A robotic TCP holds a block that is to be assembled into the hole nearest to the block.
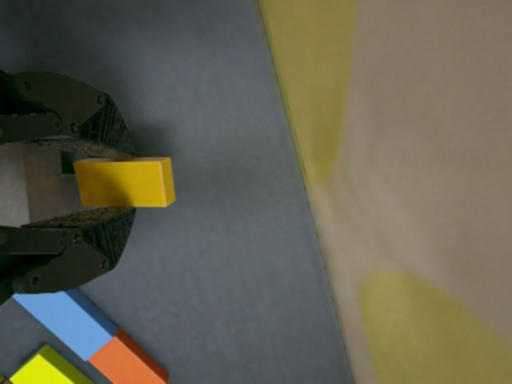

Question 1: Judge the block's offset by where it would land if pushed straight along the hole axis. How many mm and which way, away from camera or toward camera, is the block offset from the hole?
4.6 mm toward the camera.
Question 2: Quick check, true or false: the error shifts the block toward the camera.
True
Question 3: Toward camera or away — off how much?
4.6 mm toward the camera.
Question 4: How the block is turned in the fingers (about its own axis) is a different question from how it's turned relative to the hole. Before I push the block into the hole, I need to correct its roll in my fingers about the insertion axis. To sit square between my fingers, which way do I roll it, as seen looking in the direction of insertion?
Clockwise
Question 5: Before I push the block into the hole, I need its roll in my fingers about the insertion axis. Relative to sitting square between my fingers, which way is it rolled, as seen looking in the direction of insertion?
Counterclockwise
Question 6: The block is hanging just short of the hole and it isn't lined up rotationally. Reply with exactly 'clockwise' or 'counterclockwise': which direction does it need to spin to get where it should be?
clockwise
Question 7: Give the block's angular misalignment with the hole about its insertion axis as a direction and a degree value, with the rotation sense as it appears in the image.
anticlockwise 11 deg
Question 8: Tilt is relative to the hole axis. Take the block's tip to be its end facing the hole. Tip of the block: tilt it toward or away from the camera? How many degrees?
Toward, 7°
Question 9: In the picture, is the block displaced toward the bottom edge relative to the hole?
Yes
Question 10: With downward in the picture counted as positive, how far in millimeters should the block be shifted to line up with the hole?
-21.5 mm
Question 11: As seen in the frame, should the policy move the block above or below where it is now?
Above
